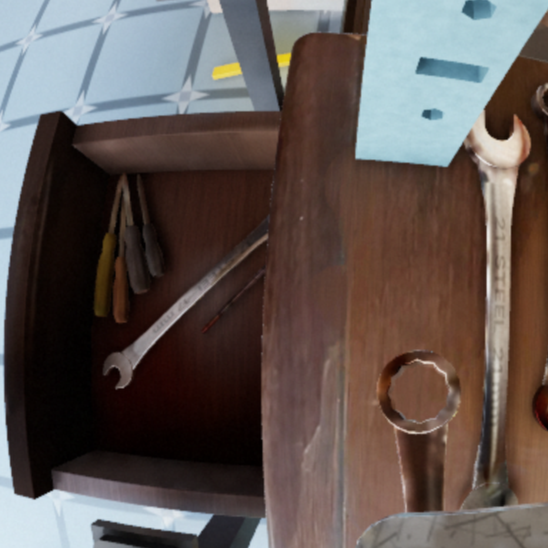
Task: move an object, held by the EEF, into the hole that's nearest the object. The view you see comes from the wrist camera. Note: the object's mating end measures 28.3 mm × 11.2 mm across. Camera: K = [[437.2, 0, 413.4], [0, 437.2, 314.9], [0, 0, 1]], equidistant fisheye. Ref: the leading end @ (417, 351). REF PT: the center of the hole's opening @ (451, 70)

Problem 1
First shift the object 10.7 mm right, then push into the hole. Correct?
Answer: No. Swing the object's rear end 5° left and 11° away from the camera, pivoting on its leading end. Twist it 15° clockwise, as seen from its rear end. Then make that move, and push it straight in.
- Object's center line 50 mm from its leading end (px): (423, 490)
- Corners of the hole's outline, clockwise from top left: (420, 56), (489, 67), (481, 83), (414, 73)
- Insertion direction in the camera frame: [0.03, -1.00, 0.07]
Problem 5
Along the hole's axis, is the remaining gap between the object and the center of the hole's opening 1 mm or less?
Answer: No
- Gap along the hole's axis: 118.7 mm
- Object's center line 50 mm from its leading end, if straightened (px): (413, 484)
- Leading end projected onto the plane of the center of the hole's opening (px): (426, 69)
